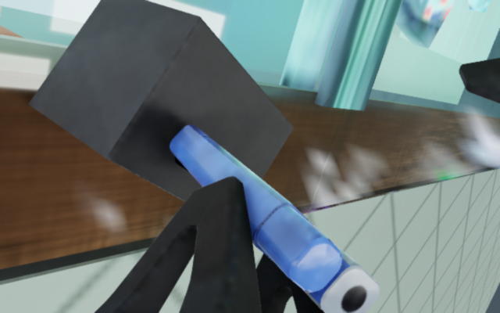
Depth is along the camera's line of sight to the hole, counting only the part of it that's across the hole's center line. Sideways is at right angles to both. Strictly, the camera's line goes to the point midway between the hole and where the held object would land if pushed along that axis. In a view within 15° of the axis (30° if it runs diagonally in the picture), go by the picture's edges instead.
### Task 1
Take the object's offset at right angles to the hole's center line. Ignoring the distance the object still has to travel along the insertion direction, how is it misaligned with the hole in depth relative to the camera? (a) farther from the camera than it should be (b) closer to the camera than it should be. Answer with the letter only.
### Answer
b

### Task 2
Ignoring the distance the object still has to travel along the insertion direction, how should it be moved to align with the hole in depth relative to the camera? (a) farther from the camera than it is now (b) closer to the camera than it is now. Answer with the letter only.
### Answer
a

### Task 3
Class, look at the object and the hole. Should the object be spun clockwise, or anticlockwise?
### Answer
anticlockwise

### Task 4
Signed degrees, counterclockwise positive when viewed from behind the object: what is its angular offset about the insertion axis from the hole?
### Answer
-6

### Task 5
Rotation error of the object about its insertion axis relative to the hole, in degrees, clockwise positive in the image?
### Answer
+6

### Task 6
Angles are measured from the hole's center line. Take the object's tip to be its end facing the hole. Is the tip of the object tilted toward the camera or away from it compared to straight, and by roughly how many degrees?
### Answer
Away from the camera, 23°

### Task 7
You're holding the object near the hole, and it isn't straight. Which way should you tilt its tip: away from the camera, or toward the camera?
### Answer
toward
